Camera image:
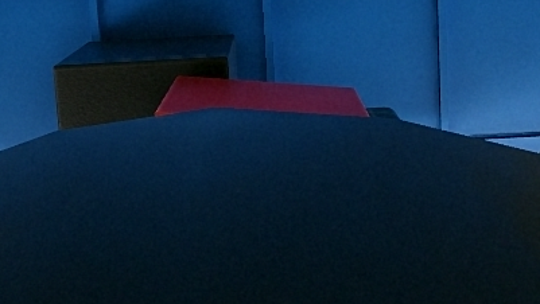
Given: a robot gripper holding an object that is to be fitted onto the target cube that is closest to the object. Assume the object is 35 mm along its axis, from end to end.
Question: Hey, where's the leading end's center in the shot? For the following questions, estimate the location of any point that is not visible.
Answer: (260, 167)
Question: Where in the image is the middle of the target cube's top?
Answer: (146, 147)
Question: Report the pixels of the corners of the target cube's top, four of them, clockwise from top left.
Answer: (50, 65), (228, 55), (239, 226), (67, 234)
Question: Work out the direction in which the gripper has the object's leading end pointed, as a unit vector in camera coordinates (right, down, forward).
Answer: [0.02, -0.15, 0.99]
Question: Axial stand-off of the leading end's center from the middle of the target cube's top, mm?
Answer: 3 mm
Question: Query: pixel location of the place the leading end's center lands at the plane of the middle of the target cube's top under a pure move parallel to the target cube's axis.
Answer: (260, 164)
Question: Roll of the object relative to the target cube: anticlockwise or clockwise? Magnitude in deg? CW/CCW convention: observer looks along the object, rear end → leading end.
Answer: Clockwise, 7 degrees
